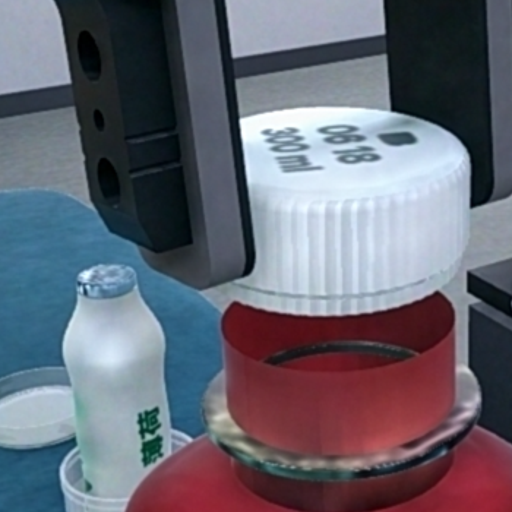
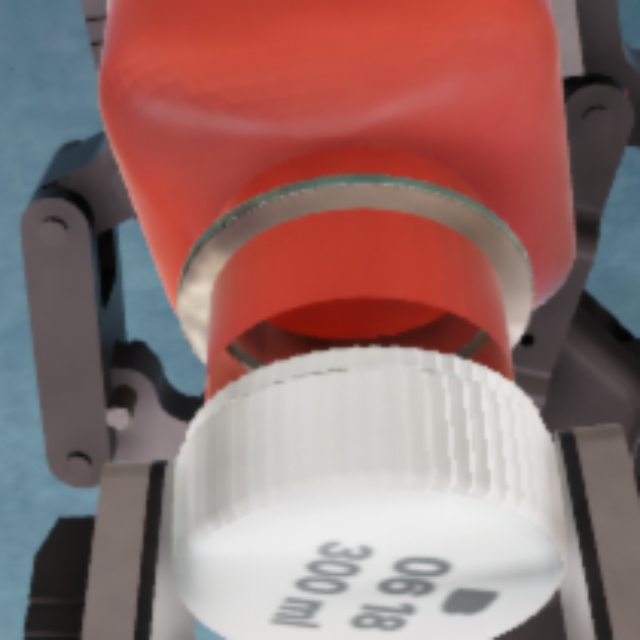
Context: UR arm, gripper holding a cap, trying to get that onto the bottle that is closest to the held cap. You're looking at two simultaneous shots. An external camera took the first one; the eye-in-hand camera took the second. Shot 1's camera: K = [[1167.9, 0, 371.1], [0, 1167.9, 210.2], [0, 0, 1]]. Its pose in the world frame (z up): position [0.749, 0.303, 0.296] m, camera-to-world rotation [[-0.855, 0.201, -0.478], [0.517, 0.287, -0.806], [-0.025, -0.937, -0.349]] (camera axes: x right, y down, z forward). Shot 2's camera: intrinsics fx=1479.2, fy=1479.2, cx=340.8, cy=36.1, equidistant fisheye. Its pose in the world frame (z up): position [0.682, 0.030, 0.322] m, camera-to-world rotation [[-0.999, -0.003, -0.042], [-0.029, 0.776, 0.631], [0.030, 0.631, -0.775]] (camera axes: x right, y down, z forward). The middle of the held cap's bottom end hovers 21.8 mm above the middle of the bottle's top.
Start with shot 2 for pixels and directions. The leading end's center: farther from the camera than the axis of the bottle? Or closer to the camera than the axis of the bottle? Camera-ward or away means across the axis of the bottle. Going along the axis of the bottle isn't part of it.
closer
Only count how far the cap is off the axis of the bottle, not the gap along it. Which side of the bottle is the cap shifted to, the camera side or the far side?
The camera side, 2.1 mm.
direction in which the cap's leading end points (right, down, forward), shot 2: [-0.04, -0.66, 0.75]
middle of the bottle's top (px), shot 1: x=341, y=392
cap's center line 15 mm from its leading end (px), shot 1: x=328, y=161
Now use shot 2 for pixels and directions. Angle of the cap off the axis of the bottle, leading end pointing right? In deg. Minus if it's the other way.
0
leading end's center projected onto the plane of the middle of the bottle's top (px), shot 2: x=357, y=299
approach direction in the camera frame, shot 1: [0.03, 0.94, 0.35]
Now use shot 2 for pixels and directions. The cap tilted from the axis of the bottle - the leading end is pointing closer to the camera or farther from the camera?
closer
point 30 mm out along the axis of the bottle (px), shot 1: x=334, y=209
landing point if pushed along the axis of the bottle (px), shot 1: x=334, y=387
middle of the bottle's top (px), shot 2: x=356, y=310
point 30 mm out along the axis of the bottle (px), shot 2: x=366, y=523
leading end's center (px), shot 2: x=364, y=450
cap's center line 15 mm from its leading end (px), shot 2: x=371, y=571
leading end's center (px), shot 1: x=329, y=257
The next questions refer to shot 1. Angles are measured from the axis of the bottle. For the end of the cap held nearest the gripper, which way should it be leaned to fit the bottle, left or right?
left
